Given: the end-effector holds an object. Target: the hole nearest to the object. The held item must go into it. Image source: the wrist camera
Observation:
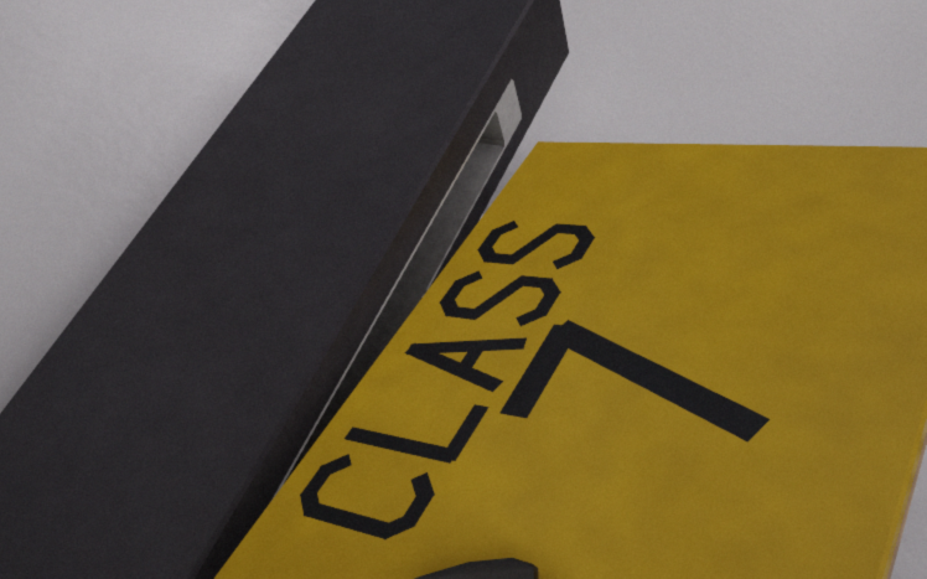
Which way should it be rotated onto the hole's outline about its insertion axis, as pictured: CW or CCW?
CCW
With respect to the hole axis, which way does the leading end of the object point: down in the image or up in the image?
down
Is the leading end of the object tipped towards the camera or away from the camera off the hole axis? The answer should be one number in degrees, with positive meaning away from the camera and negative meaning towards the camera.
+9
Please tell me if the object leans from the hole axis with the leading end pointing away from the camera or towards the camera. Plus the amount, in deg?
away, 9°
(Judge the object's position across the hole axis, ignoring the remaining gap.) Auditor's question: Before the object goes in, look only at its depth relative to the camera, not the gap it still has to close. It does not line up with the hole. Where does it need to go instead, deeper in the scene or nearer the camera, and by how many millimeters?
Deeper in the scene, 4 mm
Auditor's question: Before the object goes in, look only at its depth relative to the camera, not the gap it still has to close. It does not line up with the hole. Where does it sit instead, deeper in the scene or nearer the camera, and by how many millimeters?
Nearer the camera, 4 mm
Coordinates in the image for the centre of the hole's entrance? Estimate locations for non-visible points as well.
x=366, y=368
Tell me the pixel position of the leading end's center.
x=389, y=355
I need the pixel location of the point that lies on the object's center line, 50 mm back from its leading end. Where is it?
x=923, y=442
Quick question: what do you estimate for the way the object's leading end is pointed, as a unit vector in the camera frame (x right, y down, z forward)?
[-0.82, -0.09, 0.56]
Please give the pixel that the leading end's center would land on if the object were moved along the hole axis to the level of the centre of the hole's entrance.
x=353, y=346
